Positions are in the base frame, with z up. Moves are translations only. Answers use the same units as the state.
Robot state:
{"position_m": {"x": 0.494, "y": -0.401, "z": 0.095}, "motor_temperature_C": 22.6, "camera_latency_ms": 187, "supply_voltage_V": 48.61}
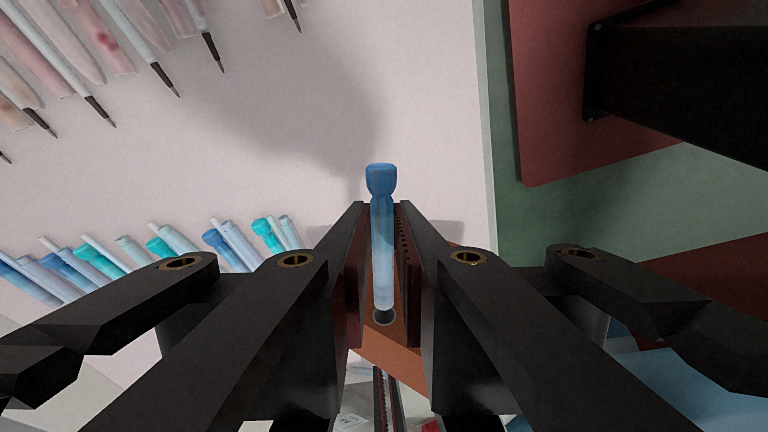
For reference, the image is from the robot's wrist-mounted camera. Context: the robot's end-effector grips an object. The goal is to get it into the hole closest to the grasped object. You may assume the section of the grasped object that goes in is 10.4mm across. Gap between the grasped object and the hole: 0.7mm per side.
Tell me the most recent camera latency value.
187 ms
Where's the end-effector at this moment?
{"x": 0.494, "y": -0.401, "z": 0.095}
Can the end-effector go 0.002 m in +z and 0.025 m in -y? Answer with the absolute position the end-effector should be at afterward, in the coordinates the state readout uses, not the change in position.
{"x": 0.494, "y": -0.426, "z": 0.097}
